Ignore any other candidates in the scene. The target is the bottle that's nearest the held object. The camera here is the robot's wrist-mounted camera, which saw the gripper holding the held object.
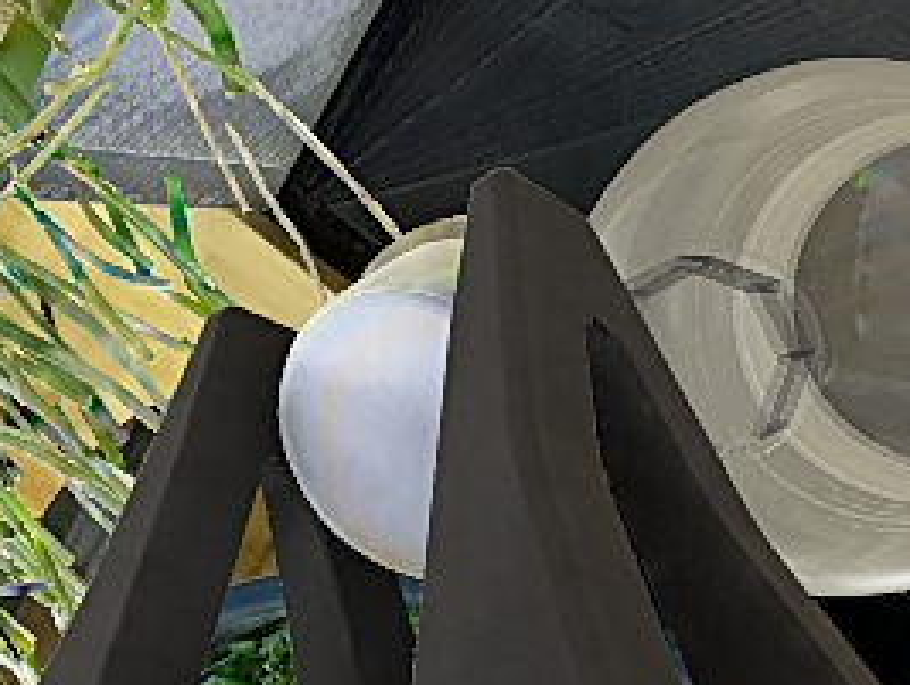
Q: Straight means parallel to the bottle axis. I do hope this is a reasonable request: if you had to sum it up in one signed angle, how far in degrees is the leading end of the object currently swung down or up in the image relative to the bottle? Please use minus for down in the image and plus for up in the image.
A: +16°

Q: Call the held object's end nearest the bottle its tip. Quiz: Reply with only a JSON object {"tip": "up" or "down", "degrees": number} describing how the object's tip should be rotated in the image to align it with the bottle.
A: {"tip": "down", "degrees": 16}

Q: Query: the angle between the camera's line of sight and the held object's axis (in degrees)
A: 31°

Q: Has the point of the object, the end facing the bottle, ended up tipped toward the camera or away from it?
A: Toward the camera

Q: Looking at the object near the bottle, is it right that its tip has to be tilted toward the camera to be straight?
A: No

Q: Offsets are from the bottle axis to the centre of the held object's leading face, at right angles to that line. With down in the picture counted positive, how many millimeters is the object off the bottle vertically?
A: -3 mm

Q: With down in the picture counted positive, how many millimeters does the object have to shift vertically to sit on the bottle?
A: 3 mm

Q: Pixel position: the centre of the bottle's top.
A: x=681, y=364

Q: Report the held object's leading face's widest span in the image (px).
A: 325 px

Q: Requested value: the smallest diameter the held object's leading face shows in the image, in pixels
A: 276 px

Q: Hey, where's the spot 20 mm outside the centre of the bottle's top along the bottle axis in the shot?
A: x=629, y=376

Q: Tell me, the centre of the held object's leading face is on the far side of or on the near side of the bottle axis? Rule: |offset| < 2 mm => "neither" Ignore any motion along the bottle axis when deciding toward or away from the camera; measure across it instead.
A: Far side

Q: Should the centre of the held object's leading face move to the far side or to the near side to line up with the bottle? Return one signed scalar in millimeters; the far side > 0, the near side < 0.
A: -10

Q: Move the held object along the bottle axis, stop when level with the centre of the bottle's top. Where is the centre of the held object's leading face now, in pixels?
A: x=601, y=353

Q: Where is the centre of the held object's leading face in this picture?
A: x=491, y=372

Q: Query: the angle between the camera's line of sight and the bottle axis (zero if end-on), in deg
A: 17°
